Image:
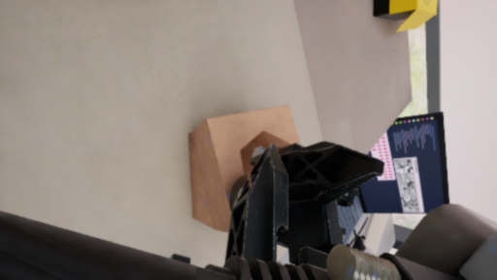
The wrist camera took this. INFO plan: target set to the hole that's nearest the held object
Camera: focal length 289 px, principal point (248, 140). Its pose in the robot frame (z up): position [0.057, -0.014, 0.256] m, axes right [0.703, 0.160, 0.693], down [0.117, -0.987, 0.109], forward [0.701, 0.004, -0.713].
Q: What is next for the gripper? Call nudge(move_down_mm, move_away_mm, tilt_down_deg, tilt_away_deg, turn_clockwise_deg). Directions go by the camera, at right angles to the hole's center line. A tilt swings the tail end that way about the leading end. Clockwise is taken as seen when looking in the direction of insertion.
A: nudge(-29.4, 21.1, 1, 0, 0)
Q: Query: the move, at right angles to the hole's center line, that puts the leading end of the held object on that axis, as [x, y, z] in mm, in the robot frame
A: [16.0, 32.3, -3.3]
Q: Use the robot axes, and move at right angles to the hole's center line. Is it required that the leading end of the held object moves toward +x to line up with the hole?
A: yes
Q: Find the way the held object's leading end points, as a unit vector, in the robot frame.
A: [0.35, -0.28, -0.90]
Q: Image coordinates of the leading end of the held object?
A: (255, 200)
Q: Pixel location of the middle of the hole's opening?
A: (269, 163)
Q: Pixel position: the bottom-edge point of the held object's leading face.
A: (260, 230)
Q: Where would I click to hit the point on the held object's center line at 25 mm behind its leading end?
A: (270, 199)
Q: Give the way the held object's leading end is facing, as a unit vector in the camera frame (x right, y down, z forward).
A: [-0.42, 0.22, 0.88]
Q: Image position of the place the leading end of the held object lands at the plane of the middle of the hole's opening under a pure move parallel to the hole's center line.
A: (254, 200)
